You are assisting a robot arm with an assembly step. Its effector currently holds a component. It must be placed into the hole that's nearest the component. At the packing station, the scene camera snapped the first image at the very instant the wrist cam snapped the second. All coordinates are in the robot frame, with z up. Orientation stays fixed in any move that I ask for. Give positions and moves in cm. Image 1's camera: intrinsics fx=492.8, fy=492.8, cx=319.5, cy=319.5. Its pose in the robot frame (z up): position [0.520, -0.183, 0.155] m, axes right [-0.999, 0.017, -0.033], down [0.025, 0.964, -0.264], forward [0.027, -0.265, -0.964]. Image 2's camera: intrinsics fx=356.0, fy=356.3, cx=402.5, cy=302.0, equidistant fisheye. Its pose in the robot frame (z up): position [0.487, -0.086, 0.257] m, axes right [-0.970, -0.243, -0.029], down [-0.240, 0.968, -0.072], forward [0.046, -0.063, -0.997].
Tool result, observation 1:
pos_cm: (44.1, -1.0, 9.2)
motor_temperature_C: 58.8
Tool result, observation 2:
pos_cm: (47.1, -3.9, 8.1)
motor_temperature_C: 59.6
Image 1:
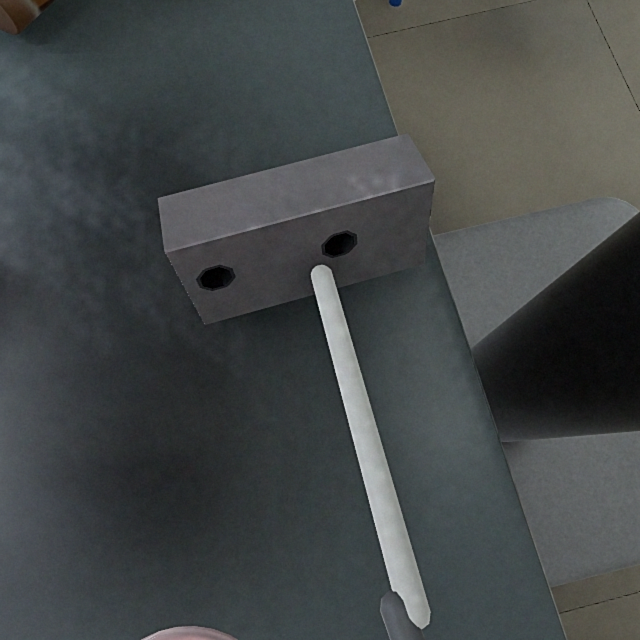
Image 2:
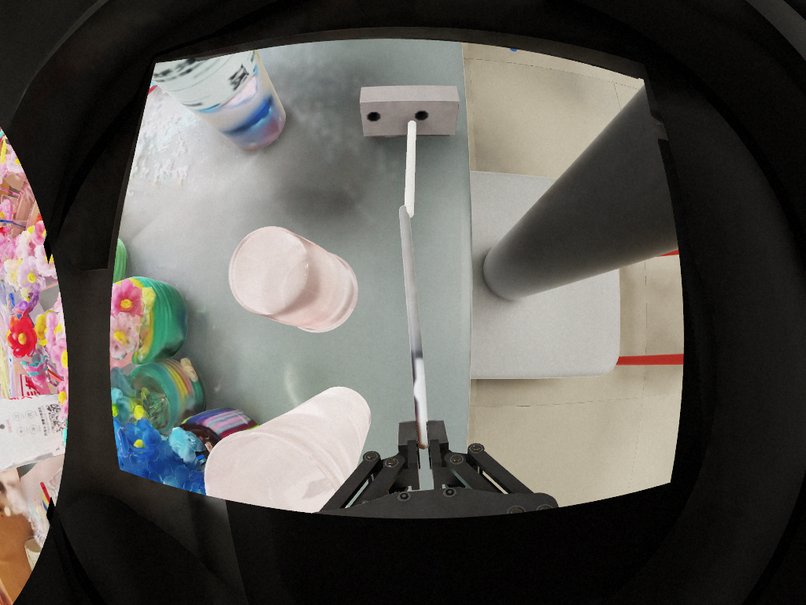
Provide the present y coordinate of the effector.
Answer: -3.9 cm

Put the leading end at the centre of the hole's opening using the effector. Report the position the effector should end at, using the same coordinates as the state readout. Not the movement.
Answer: (46.5, -4.5, 8.4)

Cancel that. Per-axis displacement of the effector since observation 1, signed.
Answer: (3.0, -2.9, -1.1)
